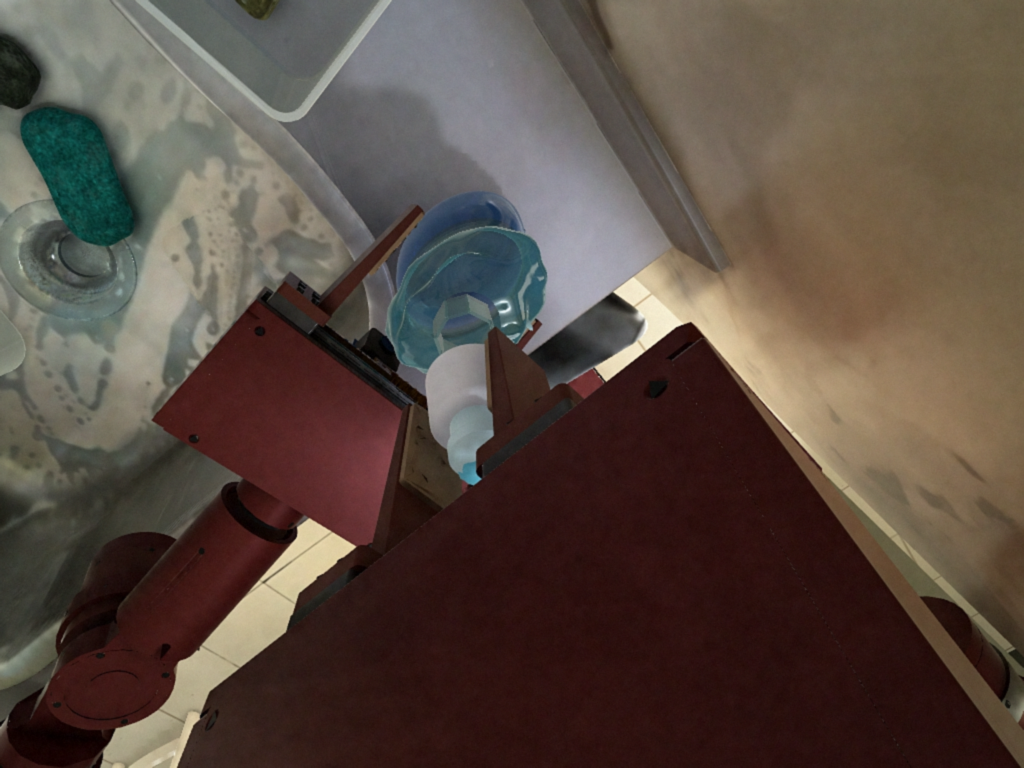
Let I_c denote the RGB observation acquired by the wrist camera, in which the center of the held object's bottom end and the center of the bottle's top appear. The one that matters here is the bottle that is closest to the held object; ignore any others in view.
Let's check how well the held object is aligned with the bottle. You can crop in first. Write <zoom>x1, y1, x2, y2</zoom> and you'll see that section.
<zoom>350, 250, 570, 470</zoom>
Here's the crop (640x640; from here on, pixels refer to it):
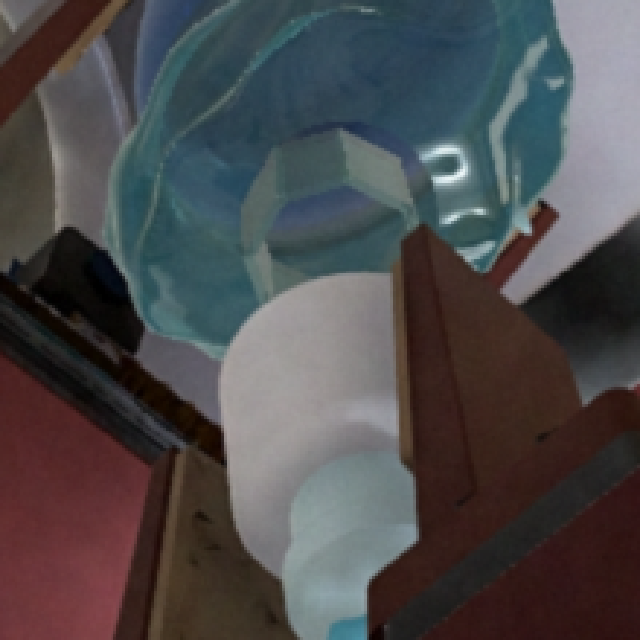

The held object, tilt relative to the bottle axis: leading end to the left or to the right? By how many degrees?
2° left

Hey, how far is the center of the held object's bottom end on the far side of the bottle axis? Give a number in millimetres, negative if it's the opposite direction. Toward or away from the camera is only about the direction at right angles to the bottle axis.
0

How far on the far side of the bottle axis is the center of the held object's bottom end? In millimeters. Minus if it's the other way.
0

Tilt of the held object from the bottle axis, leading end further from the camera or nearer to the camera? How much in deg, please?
12° nearer

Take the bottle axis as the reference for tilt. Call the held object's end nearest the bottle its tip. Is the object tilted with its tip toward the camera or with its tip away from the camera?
It's tilted 12° with its tip toward the camera.

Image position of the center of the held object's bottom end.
[352, 381]

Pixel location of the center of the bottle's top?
[338, 264]

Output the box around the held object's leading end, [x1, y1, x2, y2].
[219, 272, 482, 481]

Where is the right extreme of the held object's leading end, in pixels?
[483, 360]

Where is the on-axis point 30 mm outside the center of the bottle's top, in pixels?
[353, 359]

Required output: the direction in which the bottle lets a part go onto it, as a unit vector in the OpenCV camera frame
[-0.13, -0.45, 0.89]

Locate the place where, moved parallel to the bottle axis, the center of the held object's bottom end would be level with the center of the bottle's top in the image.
[335, 261]

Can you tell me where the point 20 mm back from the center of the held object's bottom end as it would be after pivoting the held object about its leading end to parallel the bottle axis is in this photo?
[364, 465]
